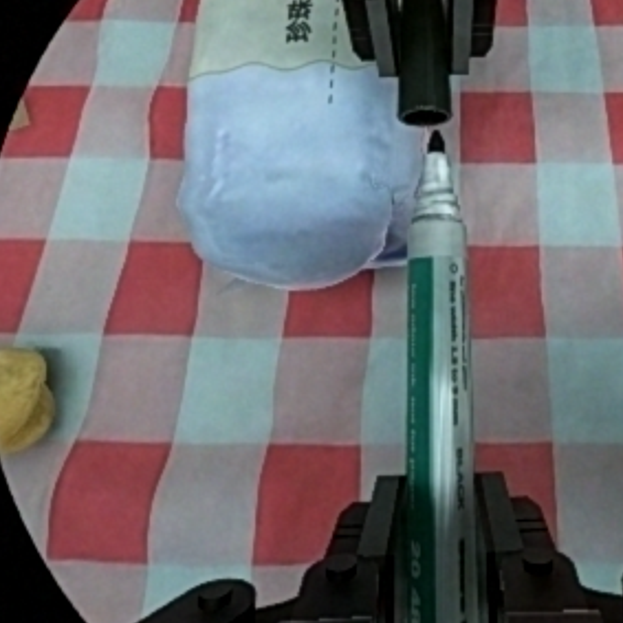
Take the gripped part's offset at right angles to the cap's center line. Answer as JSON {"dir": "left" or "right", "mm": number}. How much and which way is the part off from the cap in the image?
{"dir": "right", "mm": 3.1}

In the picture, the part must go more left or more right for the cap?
More left
